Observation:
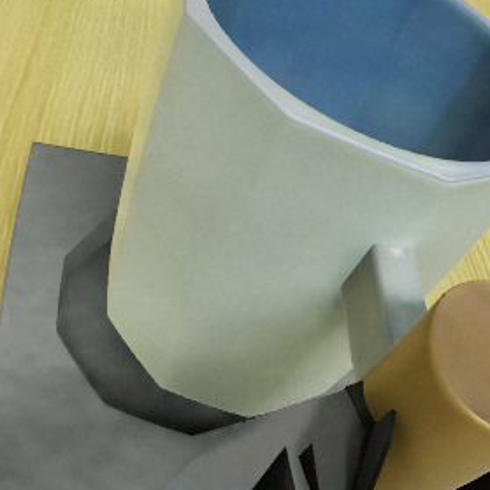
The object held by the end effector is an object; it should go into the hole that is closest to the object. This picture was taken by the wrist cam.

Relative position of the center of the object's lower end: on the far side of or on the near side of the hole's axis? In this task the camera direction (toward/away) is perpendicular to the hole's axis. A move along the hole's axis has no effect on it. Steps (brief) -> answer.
Bottom at [234, 295], hole at [186, 307]
Gap along the axis ≈ 14.5 mm
Pushed straight in, it lands at [223, 314]
Its miss has a component of 10.9 px to the far side
Scale that way ≈ 2.63 px/mm
Offset = 10.9 / 2.63 = 4.1 mm
=> Far side

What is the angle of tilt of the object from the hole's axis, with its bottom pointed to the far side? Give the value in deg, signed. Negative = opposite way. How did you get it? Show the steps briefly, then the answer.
Bottom at [234, 295]
50 mm back along its center line: [289, 195]
If it were straight, that would be at [283, 204]
The difference has a component of 11.8 px to the far side
At about 3.02 px/mm, that's 11.8 / 3.02 = 3.9 mm
Its rear end leans asin(3.9 / 50) = 4° that way, so its bottom points to the near side
=> -4

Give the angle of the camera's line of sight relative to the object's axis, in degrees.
35°

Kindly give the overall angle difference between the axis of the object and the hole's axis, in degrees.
5°
